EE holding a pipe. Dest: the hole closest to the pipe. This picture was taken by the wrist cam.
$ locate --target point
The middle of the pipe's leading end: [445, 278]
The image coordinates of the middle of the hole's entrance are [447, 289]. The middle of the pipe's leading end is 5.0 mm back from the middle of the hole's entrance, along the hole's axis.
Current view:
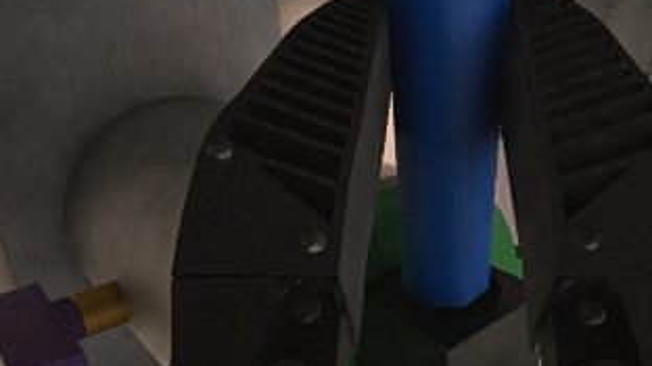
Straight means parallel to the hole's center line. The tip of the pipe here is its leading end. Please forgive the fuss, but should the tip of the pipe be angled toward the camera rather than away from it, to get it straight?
Yes
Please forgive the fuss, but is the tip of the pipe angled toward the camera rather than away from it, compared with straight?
No
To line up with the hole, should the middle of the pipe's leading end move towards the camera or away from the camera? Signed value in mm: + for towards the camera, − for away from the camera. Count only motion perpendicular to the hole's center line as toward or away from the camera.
-2.6
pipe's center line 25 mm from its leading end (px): [446, 205]
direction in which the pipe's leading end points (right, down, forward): [0.01, 0.77, 0.63]
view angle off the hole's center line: 58°
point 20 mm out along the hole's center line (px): [448, 223]
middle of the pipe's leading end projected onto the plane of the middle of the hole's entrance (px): [445, 294]
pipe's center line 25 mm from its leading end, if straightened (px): [446, 191]
